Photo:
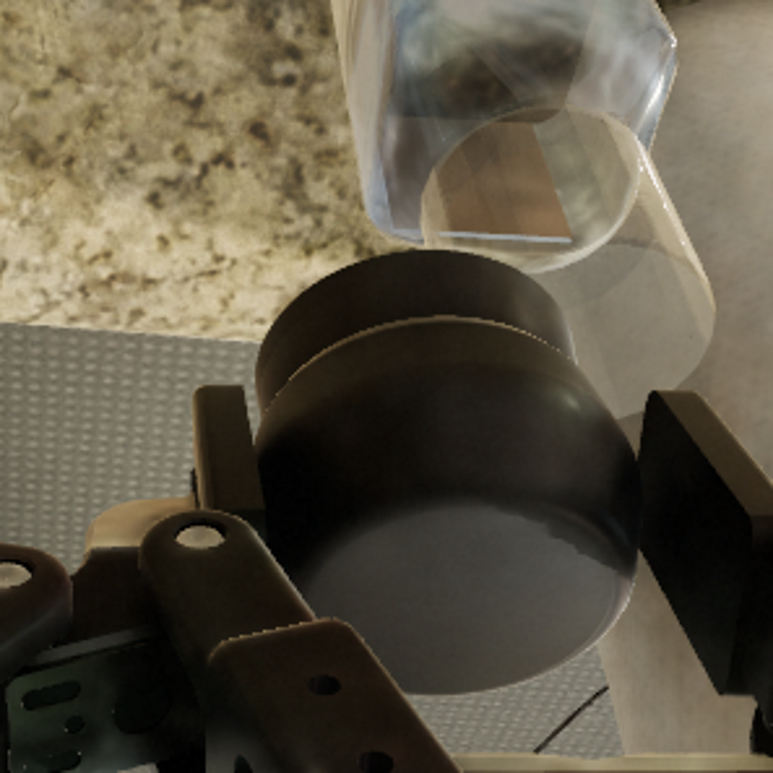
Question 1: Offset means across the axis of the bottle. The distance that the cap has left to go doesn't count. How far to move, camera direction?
21.5 mm away from the camera.
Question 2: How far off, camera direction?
21.5 mm too close to the camera.
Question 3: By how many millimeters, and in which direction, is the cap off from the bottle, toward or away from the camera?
21.5 mm toward the camera
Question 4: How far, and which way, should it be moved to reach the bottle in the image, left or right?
26.8 mm right
